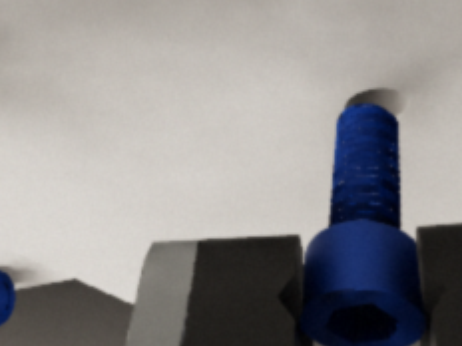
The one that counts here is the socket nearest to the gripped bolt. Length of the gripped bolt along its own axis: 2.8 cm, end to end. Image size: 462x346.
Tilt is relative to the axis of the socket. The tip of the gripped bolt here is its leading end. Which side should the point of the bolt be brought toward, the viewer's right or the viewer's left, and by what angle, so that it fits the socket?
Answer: The viewer's left, 6°
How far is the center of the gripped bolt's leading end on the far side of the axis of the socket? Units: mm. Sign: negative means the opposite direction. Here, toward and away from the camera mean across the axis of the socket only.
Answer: -7.0
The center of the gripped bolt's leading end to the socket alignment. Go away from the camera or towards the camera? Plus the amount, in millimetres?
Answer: away, 7.0 mm
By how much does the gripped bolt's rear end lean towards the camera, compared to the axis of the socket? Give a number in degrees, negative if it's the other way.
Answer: 17
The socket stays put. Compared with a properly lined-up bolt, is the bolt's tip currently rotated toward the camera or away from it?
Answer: The tip is rotated 17° away from the camera.
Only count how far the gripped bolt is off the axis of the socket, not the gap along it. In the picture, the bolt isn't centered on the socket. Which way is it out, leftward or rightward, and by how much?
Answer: Leftward, 1.6 mm
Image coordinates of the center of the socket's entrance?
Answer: [376, 106]
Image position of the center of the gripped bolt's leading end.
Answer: [367, 124]
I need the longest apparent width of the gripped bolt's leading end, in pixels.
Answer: 62 px
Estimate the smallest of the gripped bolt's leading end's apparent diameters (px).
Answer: 44 px
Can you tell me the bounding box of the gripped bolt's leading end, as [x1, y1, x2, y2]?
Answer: [336, 101, 398, 146]
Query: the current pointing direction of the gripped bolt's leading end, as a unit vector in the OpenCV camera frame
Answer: [0.07, -0.65, 0.76]
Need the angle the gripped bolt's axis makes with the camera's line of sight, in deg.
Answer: 44°
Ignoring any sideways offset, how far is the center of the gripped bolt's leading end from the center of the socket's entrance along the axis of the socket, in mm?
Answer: 6.8 mm
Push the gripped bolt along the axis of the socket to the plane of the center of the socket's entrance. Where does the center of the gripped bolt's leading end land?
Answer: [362, 81]
